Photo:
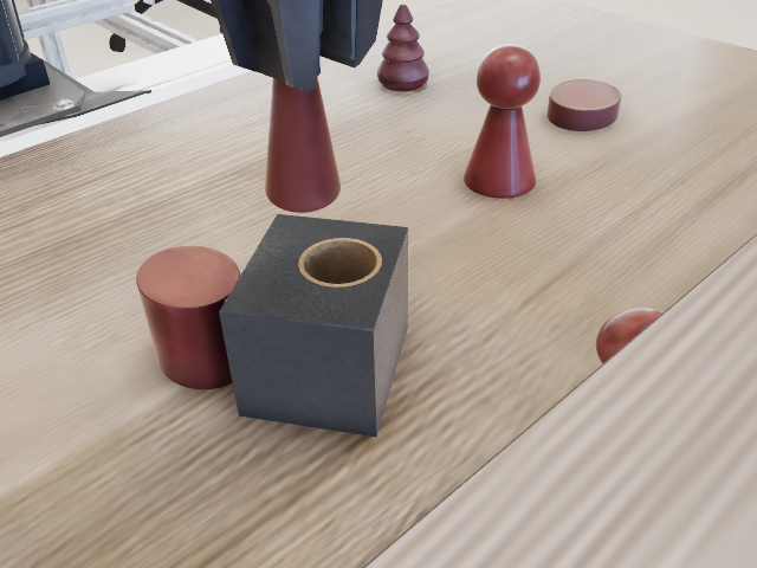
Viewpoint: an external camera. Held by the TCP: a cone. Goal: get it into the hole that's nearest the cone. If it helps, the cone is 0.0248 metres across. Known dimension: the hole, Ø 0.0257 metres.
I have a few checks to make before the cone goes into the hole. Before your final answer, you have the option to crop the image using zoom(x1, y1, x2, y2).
zoom(90, 0, 440, 350)
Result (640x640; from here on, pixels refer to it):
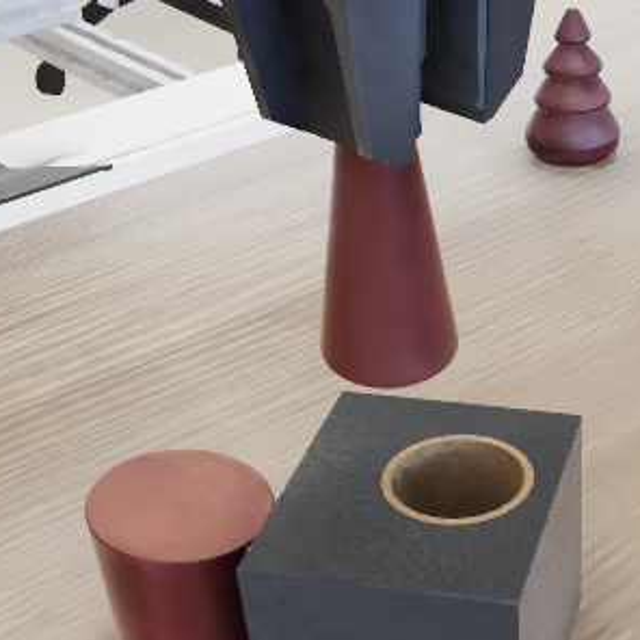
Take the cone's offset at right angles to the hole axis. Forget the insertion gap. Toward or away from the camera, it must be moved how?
Toward the camera
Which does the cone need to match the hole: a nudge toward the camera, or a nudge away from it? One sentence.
It needs a nudge toward the camera.
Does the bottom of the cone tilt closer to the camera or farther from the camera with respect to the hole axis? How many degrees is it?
farther, 10°
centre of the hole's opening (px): (457,477)
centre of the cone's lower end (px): (389,343)
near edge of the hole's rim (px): (461,518)
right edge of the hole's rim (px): (524,472)
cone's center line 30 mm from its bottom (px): (379,203)
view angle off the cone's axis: 49°
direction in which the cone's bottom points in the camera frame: [-0.02, 0.67, 0.74]
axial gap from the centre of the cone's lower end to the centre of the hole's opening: 28.6 mm
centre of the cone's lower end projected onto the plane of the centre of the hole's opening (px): (401,472)
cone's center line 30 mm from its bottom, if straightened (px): (375,187)
